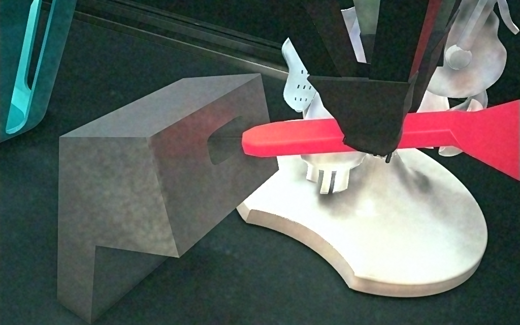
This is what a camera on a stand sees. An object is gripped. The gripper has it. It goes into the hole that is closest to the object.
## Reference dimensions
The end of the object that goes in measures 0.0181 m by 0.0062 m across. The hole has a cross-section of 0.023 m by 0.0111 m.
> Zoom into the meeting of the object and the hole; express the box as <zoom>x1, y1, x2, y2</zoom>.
<zoom>180, 50, 360, 230</zoom>
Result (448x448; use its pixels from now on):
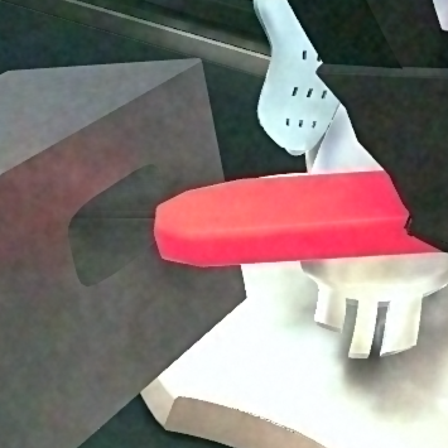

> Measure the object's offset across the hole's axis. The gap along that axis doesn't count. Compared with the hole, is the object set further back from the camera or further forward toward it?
Further back

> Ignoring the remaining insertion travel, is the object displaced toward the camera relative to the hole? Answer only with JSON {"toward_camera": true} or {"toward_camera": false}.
{"toward_camera": false}

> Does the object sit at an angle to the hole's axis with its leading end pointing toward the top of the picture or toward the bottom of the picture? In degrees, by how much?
down, 1.5 deg

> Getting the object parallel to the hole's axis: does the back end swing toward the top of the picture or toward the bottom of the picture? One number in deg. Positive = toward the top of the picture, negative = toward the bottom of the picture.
-1.5

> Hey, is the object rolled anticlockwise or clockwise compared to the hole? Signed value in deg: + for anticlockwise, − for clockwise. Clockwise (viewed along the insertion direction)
+5.2

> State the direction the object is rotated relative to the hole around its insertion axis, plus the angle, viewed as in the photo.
counterclockwise, 5.2°
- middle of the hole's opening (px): (121, 224)
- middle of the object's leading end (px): (166, 223)
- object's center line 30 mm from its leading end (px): (366, 218)
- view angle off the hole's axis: 55.2 deg
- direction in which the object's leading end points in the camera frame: [-0.85, 0.00, 0.53]
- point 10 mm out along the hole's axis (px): (184, 224)
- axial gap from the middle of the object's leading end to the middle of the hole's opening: 2 mm
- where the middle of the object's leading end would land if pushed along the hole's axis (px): (153, 222)
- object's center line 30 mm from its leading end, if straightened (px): (367, 224)
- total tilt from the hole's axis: 1.5 deg
